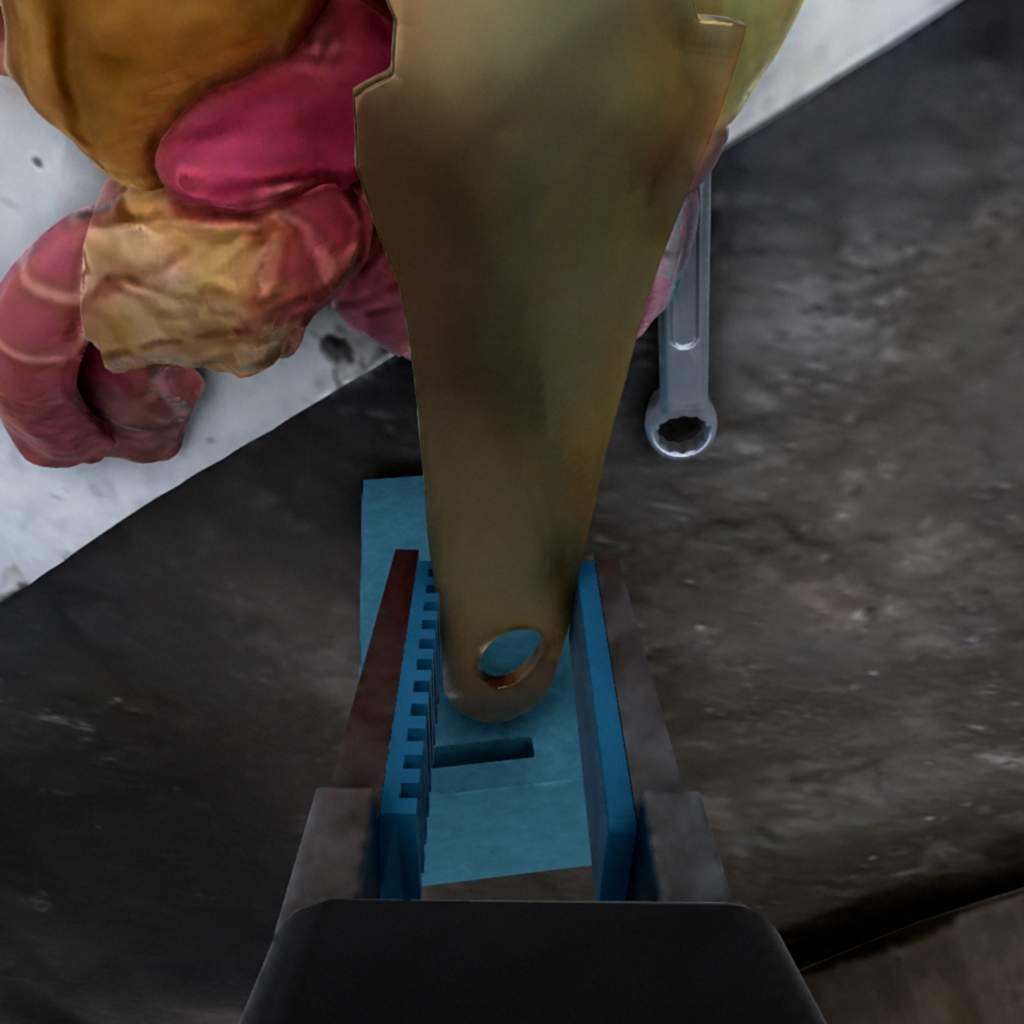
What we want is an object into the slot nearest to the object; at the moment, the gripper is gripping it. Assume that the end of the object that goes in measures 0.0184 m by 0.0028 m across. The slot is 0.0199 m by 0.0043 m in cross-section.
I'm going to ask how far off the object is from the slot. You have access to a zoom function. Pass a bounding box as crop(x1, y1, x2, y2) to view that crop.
crop(190, 340, 660, 810)
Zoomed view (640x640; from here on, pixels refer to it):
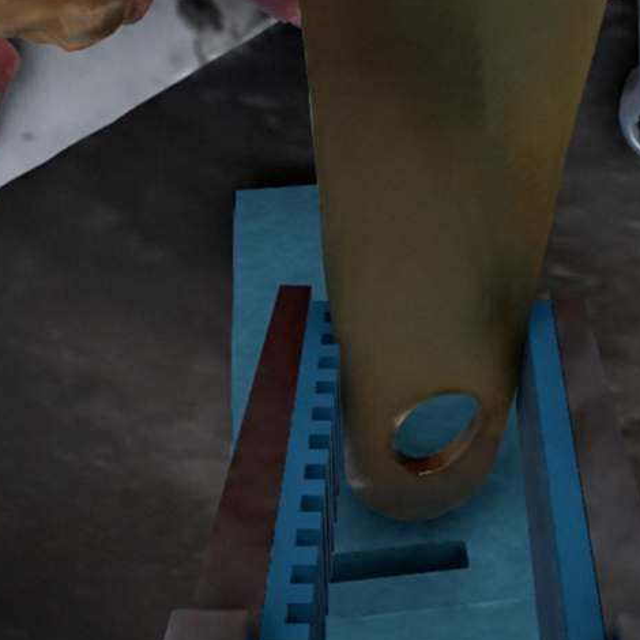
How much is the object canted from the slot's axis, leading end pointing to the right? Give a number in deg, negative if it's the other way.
-1.9
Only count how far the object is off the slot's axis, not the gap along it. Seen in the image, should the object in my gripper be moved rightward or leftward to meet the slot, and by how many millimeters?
Leftward, 3.5 mm
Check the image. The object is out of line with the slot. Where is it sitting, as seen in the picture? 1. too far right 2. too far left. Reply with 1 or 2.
1
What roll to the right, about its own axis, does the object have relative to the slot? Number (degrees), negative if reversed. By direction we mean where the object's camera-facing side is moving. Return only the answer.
1.1
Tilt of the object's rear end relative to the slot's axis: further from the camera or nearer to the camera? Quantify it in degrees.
Nearer, 0.2°
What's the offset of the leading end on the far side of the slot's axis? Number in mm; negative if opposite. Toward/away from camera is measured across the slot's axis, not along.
2.1
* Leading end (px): [417, 513]
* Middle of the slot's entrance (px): [392, 561]
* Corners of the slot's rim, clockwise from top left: [315, 555], [464, 539], [469, 567], [316, 584]
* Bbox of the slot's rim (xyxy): [315, 539, 469, 584]
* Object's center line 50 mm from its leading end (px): [430, 219]
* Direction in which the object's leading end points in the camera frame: [-0.04, 0.74, 0.67]
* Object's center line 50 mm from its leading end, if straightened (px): [413, 218]
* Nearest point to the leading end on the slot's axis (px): [390, 528]
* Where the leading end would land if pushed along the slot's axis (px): [418, 546]
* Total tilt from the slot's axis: 1.9°
